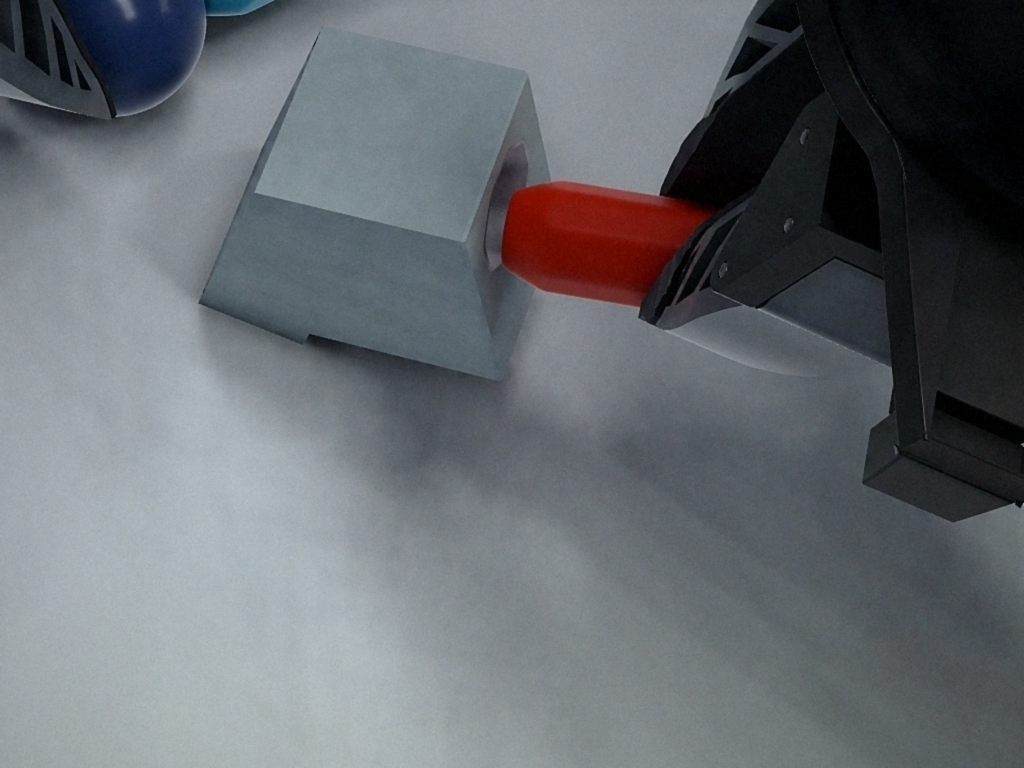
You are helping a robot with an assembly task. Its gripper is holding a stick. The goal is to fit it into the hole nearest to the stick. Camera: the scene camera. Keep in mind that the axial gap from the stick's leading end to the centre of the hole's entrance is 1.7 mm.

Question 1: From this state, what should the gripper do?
Tilt the stick's tail end 4 deg toward the bottom of the picture and 7 deg toward the viewer, pivoting on its leading end. Shift the stick 3.9 mm toward the top of the picture and 2.3 mm away from the viewer. Then push it straight in.
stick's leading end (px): (508, 228)
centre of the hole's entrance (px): (507, 204)
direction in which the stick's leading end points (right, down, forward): [-0.98, -0.17, 0.12]
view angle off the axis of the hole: 75 deg
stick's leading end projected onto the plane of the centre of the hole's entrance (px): (498, 226)
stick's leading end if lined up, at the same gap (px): (516, 207)
